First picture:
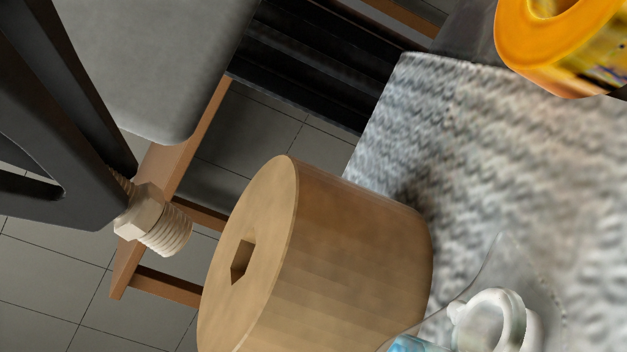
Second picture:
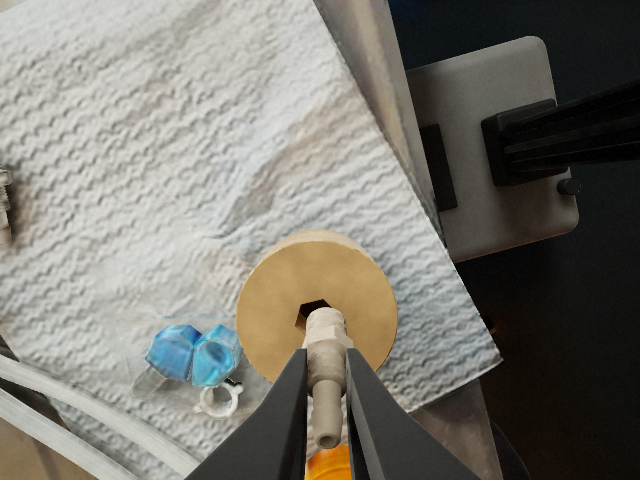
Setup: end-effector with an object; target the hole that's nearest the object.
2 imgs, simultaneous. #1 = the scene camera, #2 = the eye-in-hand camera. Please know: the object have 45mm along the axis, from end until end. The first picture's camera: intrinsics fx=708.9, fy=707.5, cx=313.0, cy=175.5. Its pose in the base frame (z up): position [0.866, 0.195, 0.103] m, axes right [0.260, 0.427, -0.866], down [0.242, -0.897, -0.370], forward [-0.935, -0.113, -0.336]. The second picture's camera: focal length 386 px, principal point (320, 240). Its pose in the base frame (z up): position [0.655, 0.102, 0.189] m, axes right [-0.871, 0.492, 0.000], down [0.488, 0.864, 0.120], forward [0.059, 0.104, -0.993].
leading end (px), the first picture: (178, 237)
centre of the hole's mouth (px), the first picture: (242, 256)
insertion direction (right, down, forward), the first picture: [0.87, 0.37, 0.34]
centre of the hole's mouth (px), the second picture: (316, 320)
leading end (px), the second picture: (326, 322)
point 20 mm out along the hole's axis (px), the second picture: (316, 340)
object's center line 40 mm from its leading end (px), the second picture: (327, 425)
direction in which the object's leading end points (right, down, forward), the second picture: [0.01, -0.43, 0.90]
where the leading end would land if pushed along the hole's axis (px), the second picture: (325, 307)
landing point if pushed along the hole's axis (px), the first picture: (235, 258)
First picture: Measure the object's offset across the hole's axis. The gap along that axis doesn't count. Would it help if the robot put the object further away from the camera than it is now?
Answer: No
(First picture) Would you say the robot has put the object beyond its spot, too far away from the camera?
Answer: Yes
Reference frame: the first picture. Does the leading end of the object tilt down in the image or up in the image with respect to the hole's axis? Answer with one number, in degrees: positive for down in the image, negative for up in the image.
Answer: 13
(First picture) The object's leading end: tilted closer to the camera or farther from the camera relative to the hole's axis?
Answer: farther
